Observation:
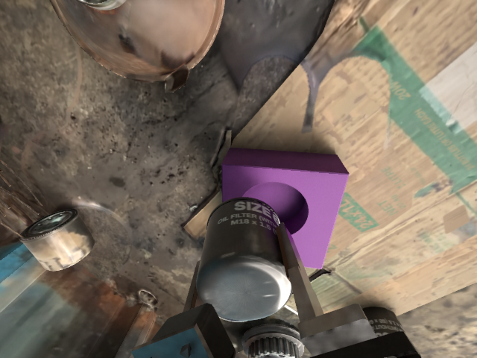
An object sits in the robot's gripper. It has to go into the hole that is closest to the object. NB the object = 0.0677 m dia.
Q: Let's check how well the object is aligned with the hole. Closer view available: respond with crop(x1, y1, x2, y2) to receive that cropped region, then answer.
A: crop(140, 140, 330, 330)
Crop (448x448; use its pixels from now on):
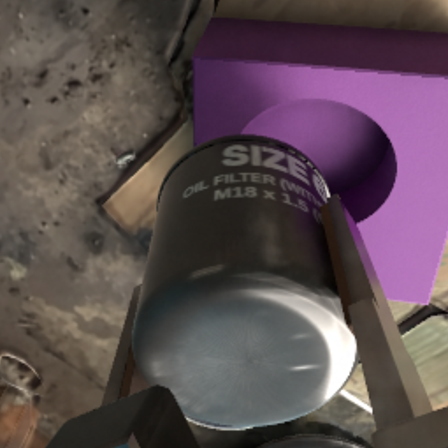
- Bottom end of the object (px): [243, 206]
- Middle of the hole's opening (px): [312, 170]
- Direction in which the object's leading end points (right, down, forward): [0.01, -0.43, 0.90]
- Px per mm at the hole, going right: 2.4
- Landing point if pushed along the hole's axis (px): [250, 169]
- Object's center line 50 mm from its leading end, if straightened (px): [224, 312]
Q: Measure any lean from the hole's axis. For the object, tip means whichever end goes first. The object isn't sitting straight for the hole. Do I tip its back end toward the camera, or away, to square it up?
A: Away
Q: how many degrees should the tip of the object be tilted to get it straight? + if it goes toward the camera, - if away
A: +3°
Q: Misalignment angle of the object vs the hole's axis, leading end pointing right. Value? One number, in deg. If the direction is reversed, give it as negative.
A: -8
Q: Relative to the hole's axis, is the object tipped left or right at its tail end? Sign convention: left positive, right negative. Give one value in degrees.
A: -8
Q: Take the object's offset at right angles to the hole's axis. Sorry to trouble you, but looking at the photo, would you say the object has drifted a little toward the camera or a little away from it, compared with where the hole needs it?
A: away
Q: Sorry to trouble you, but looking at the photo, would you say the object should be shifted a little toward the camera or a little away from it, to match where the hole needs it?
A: toward
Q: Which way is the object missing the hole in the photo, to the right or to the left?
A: It's missing it to the left.
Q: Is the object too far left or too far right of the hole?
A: left
